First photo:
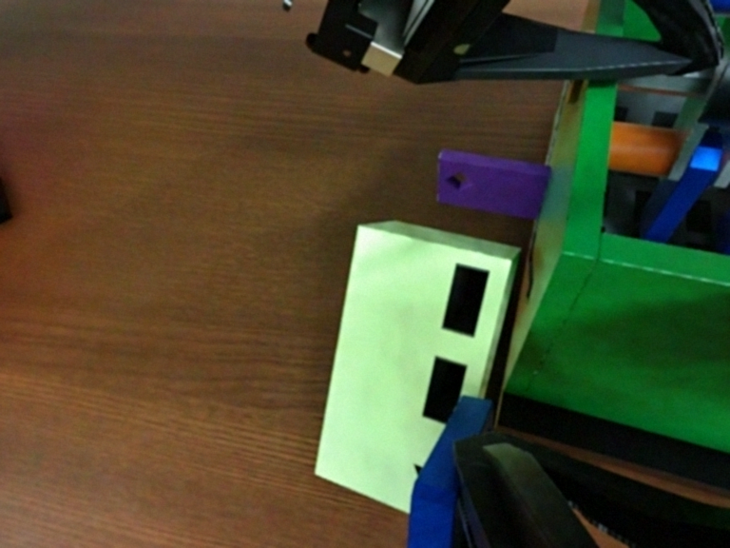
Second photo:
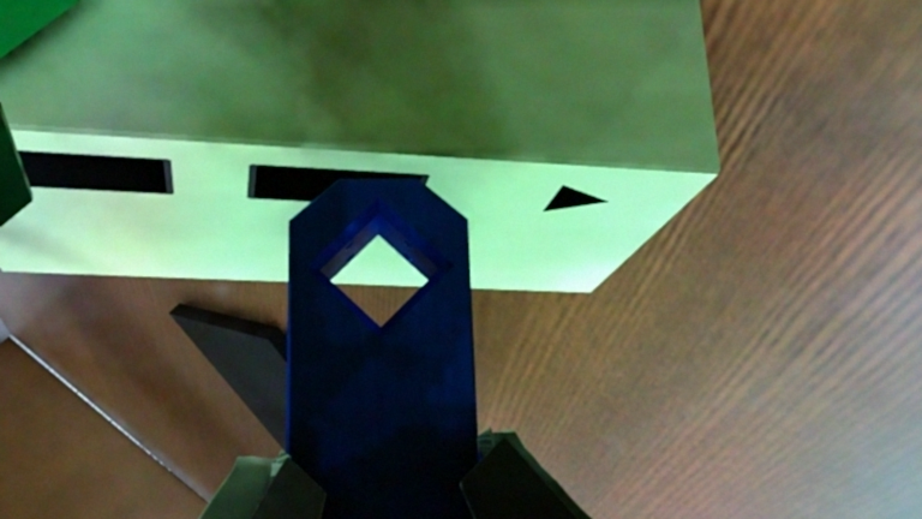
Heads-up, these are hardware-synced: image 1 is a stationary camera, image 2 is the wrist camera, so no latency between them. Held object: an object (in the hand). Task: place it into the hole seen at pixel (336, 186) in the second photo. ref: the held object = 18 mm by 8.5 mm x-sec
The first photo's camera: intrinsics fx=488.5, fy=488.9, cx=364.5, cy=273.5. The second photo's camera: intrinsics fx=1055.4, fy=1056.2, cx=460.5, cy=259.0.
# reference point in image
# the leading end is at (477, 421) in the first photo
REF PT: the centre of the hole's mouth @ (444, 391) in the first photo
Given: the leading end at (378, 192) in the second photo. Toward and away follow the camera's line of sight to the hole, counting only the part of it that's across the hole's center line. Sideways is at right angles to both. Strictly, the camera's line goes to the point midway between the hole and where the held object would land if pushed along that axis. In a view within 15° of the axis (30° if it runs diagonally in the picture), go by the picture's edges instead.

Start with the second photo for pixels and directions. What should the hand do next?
Twist the object 8 degrees clockwise, as seen from its rear end. Shift the object 4.5 mm left and 11.2 mm farther from the camera. Then slide it straight in.
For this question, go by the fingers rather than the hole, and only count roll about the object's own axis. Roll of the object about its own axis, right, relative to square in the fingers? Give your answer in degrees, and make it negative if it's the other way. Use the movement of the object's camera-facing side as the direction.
1
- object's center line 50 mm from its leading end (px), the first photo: (431, 531)
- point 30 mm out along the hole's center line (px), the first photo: (417, 435)
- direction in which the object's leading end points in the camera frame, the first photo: [0.38, -0.14, 0.91]
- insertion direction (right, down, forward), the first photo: [0.36, -0.14, 0.92]
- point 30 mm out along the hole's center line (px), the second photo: (335, 444)
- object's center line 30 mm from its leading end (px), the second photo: (382, 482)
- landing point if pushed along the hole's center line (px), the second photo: (377, 145)
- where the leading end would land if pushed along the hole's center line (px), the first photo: (480, 413)
